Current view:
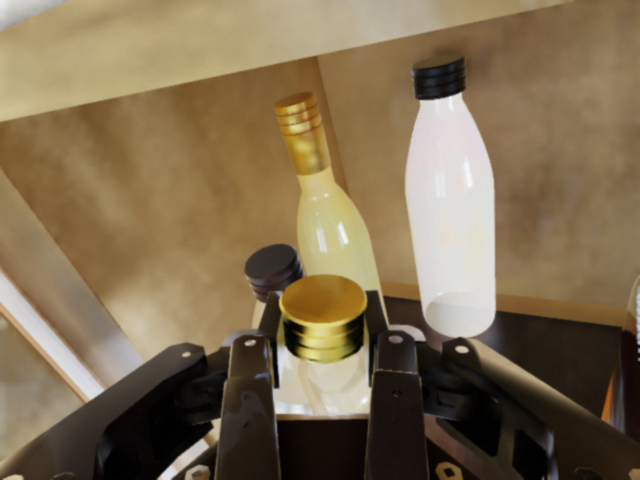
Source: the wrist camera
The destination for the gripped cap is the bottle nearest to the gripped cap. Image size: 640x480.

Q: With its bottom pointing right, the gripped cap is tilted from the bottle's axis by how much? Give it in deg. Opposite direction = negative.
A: -13
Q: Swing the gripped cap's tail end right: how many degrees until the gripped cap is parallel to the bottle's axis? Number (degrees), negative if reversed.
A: -13
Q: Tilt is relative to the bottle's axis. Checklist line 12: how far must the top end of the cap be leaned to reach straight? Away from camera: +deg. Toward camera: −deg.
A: -2°
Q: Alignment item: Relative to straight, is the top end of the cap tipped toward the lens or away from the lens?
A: The top end is tipped 2° away from the lens.
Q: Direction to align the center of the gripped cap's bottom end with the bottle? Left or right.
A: right
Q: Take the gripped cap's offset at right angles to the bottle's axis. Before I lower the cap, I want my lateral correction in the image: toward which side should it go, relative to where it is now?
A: The right.
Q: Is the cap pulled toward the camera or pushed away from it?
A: pushed
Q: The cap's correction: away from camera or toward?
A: Toward the camera.
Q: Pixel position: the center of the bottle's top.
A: (336, 361)
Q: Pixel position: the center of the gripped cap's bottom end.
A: (324, 333)
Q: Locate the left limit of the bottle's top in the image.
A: (298, 376)
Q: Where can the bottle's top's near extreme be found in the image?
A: (348, 395)
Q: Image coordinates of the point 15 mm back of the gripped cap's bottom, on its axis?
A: (323, 303)
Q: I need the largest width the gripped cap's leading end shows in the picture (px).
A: 84 px
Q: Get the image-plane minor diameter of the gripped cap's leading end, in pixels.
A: 56 px
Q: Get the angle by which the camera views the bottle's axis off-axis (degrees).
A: 41 degrees
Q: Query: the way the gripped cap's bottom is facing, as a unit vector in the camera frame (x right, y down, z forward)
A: [0.04, 0.89, 0.46]
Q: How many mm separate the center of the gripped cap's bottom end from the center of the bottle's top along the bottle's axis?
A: 7.1 mm
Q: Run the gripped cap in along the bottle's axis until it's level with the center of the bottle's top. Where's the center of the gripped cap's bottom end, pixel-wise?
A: (328, 344)
